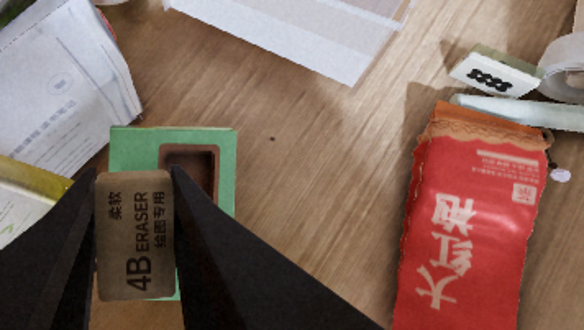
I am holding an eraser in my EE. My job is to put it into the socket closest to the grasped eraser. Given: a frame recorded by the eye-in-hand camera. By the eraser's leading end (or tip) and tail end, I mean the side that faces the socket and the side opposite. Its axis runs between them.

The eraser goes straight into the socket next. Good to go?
No. Turn the eraser 3.3 degrees clockwise, as seen from its tail end. Shift the eraser 24 mm right and 9 mm away from the camera. Then slide it straight in.

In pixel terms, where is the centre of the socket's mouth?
[188, 191]

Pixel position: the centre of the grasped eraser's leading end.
[135, 225]

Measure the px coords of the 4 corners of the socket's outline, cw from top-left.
[163, 150], [215, 151], [212, 230], [161, 230]

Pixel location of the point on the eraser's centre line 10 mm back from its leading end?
[135, 236]

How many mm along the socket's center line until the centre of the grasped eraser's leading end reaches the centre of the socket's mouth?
Can't tell exactly from this far: roughly 37 to 56 mm. A closer look would settle it.

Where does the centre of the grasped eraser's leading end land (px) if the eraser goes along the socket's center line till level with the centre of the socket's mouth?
[135, 187]

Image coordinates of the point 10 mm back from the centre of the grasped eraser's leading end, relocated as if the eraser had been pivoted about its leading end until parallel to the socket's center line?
[134, 236]

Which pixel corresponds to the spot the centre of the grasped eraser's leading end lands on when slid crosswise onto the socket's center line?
[208, 230]

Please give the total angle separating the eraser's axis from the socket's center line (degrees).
0.6 degrees
